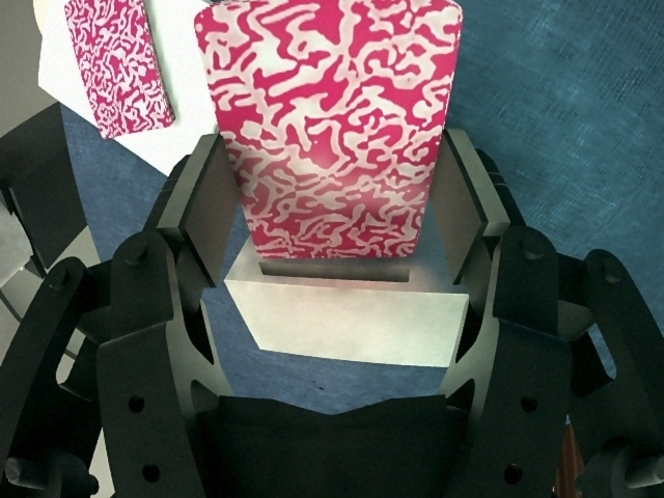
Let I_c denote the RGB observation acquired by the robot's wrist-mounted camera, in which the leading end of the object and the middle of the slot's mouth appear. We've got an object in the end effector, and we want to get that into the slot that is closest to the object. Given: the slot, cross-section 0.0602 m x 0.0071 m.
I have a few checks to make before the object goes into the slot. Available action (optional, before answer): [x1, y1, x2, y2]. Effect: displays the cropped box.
[80, 0, 490, 410]
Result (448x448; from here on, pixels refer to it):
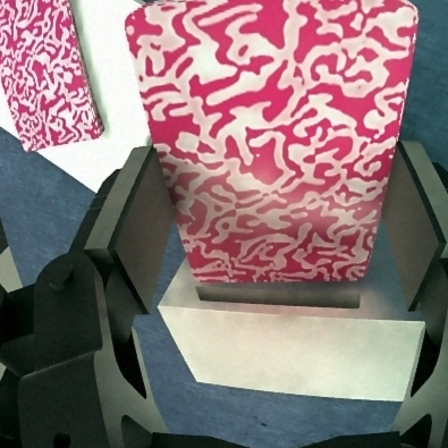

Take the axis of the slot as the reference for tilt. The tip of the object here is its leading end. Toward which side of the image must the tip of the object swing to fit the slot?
Right

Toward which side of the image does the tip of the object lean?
Left

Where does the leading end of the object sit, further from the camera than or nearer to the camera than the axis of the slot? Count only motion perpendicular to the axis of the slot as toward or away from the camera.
Further

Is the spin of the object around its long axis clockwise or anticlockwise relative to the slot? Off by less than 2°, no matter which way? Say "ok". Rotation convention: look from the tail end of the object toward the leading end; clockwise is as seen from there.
Anticlockwise

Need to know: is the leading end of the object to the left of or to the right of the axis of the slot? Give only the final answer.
Right

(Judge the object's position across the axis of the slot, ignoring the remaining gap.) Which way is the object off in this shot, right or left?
It's off to the right.

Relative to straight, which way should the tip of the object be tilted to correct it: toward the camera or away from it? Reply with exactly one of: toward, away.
toward

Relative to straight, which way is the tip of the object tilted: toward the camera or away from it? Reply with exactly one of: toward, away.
away

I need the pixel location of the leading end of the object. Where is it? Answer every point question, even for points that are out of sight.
(279, 277)

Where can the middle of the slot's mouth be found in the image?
(270, 297)

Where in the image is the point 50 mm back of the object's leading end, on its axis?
(275, 150)

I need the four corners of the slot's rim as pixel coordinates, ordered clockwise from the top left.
(194, 286), (360, 294), (360, 309), (188, 299)

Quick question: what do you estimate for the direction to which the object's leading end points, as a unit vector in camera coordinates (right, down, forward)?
[0.03, 0.62, 0.78]

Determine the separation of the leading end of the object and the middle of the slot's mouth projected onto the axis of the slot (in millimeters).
4.6 mm

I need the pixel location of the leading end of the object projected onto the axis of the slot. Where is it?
(268, 287)

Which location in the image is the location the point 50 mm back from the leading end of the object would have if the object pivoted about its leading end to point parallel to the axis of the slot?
(255, 136)

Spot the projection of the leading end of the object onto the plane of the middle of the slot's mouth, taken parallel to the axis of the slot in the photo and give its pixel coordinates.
(281, 287)

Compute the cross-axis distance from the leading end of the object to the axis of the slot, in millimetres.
5.7 mm
